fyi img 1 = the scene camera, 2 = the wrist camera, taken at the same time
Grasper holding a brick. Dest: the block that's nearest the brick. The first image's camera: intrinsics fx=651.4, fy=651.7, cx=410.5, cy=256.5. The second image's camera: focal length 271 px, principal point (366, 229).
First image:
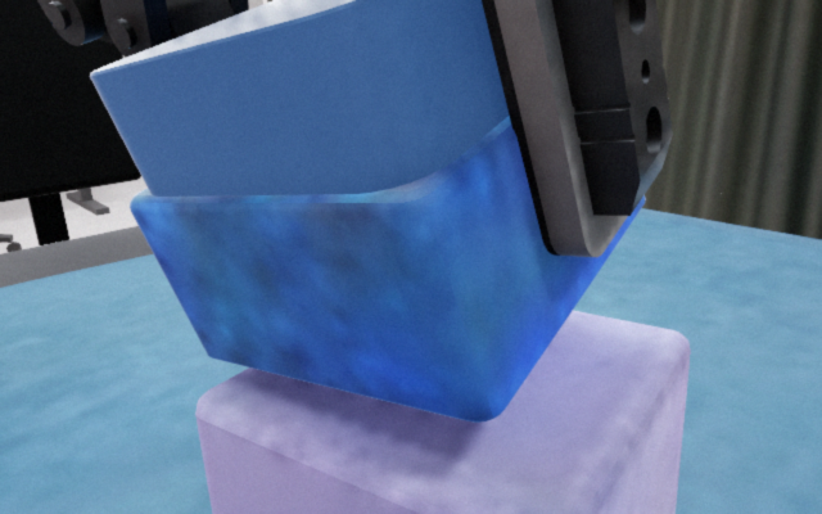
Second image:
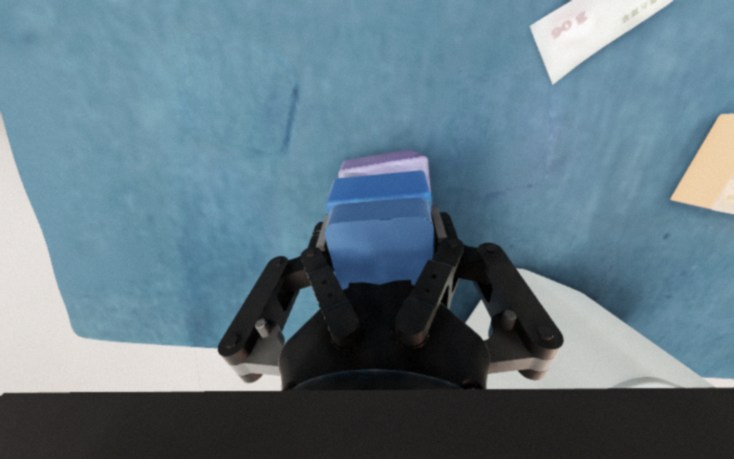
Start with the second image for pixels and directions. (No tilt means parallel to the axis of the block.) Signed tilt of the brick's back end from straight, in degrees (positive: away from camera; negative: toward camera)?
+13.9°

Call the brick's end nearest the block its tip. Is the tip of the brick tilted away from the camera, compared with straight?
No

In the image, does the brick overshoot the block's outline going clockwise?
Yes.

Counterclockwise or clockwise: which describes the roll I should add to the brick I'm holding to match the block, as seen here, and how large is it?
Counterclockwise, 2.1°.

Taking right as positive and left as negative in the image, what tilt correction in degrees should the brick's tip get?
-9.5°

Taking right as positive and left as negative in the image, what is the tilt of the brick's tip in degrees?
9.5°

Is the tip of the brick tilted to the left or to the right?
The tip is tilted to the right.

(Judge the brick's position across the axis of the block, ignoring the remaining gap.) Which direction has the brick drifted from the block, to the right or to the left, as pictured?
It has drifted to the left.

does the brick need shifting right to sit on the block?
yes

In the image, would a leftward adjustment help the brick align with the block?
No
